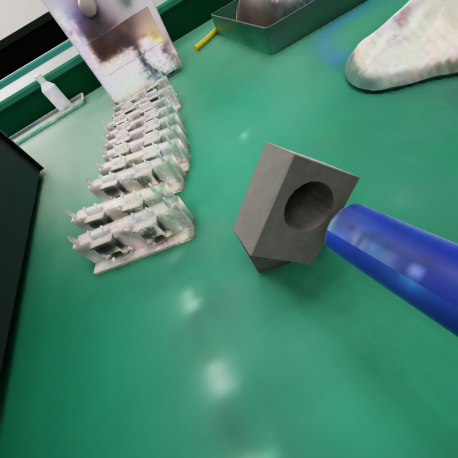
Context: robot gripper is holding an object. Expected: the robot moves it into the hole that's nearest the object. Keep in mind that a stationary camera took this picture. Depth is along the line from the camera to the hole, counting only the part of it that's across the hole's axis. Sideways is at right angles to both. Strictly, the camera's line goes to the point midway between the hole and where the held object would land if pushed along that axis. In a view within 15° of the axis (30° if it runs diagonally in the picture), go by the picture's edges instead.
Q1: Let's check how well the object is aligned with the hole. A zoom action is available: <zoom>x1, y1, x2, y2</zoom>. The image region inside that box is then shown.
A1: <zoom>190, 90, 450, 350</zoom>
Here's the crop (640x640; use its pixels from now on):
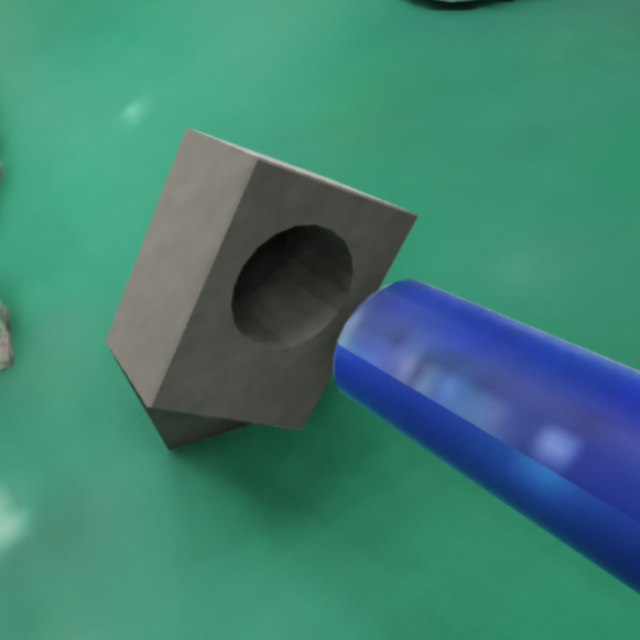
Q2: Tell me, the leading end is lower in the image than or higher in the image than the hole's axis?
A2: higher
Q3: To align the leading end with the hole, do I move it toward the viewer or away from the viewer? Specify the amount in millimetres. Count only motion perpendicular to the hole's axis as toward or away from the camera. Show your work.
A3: Leading end at [376, 336], hole at [293, 290]
Gap along the axis ≈ 19.4 mm
Pushed straight in, it lands at [292, 278]
Its miss has a component of 7.9 px toward the viewer
Scale that way ≈ 5.08 px/mm
Offset = 7.9 / 5.08 = 1.6 mm
Final answer: 1.6 mm away
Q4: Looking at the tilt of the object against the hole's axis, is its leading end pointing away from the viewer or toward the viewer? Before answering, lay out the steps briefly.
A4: Leading end at [376, 336]
20 mm back along its center line: [537, 423]
If it were straight, that would be at [510, 428]
The difference has a component of 20.6 px away from the viewer
At about 5.68 px/mm, that's 20.6 / 5.68 = 3.6 mm
Its rear end leans asin(3.6 / 20) = 10° that way, so its leading end points toward the viewer
Final answer: toward
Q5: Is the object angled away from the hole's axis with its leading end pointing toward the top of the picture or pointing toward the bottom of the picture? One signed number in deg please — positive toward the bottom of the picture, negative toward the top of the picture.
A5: 6
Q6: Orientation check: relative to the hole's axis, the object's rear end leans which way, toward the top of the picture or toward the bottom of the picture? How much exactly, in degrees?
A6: 6° up
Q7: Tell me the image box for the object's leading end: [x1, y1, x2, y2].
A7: [326, 275, 424, 393]
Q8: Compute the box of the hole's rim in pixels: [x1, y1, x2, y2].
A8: [231, 224, 352, 350]
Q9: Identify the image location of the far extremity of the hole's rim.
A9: [334, 318]
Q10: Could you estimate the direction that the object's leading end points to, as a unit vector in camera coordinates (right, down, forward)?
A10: [-0.47, -0.44, 0.76]
